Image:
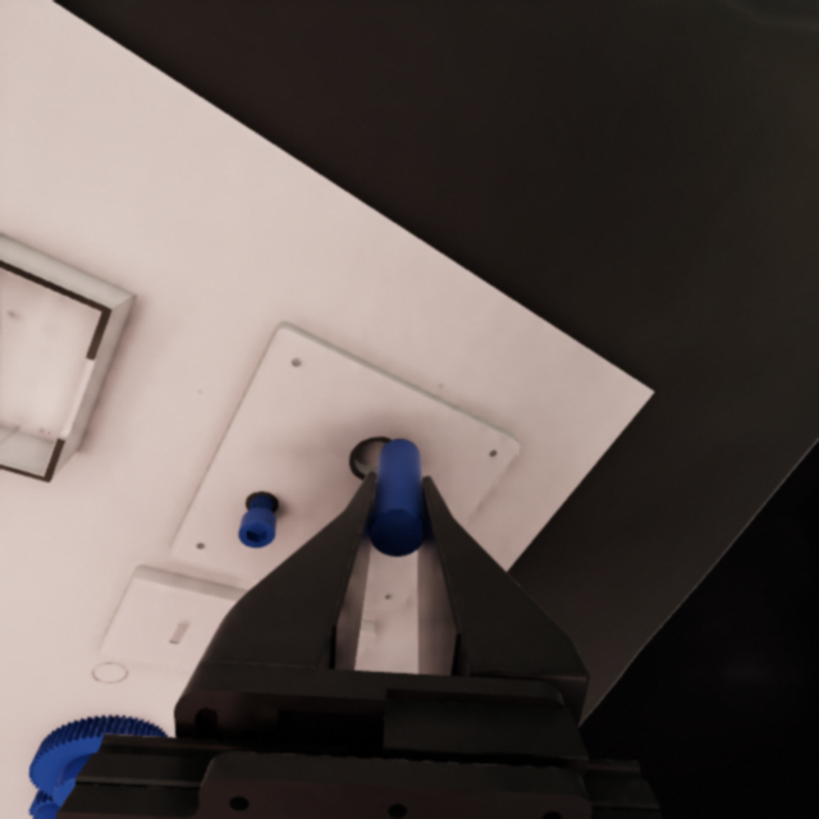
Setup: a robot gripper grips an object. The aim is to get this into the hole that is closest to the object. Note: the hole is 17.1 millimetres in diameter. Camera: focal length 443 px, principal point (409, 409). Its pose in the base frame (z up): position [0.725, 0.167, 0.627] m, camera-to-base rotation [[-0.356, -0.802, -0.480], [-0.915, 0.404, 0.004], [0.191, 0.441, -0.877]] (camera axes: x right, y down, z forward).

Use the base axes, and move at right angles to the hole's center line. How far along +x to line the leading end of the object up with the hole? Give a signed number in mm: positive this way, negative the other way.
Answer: -1.4
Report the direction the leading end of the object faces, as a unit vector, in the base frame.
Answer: [-0.17, -0.13, -0.98]
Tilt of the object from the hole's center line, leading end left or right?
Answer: right
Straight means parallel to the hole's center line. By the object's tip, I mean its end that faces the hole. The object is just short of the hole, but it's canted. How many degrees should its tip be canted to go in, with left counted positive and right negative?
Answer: +9°
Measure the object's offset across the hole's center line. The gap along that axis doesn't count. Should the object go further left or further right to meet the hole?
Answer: left
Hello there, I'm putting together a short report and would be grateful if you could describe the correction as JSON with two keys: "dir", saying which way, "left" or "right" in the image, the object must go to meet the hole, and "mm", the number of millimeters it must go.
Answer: {"dir": "left", "mm": 9.4}
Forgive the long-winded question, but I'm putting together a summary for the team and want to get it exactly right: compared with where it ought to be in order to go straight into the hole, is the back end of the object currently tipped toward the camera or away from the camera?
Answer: Toward
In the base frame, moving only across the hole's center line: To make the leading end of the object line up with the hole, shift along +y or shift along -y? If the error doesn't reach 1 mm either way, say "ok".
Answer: +y
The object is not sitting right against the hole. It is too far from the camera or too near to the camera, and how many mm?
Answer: Too near to the camera, by 3.0 mm.
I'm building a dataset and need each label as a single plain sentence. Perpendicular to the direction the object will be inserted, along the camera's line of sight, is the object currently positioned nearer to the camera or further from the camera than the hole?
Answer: It is positioned nearer to the camera.
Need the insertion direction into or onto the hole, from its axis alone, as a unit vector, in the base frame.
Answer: [0.00, 0.00, -1.00]
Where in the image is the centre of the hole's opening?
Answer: (376, 460)
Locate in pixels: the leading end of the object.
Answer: (399, 457)
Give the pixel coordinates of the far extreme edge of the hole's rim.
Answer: (380, 476)
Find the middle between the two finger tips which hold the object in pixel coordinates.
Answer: (400, 490)
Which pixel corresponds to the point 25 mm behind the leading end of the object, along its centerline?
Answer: (398, 490)
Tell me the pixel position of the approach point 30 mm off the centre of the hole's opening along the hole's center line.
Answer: (386, 506)
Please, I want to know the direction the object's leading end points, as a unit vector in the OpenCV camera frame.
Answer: [-0.01, -0.34, 0.94]
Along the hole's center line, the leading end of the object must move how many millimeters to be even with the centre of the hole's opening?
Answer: 7.1 mm
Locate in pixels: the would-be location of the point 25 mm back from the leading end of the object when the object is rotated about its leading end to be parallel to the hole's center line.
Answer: (412, 496)
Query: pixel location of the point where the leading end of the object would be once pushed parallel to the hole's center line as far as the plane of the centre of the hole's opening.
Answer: (396, 447)
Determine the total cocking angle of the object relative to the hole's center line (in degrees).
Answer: 13 deg
